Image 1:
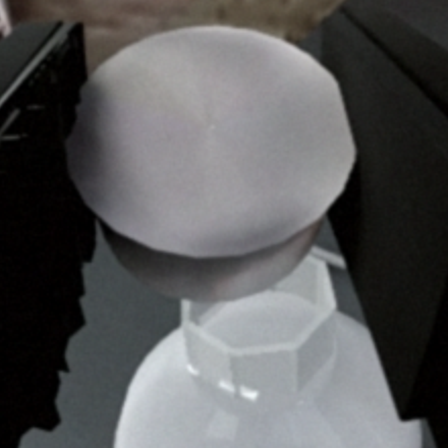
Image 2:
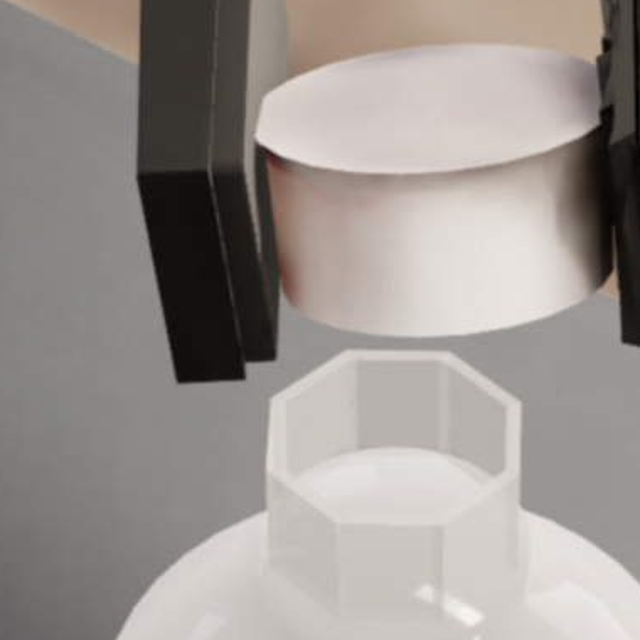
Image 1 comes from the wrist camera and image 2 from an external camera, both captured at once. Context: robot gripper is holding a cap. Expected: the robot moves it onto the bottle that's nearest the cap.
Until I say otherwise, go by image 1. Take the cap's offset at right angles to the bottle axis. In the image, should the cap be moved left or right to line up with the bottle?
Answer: Right

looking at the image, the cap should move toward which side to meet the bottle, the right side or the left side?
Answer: the right side

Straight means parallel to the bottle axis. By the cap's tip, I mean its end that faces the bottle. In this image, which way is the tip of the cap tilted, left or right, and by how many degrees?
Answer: Left, 5 degrees

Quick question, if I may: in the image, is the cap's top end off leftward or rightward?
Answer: It is off 5° rightward.

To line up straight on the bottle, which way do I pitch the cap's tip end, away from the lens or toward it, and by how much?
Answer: Toward the lens, 20°

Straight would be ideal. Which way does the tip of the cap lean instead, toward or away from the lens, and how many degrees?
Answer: Away from the lens, 20°

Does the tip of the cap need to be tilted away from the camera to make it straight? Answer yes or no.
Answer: no
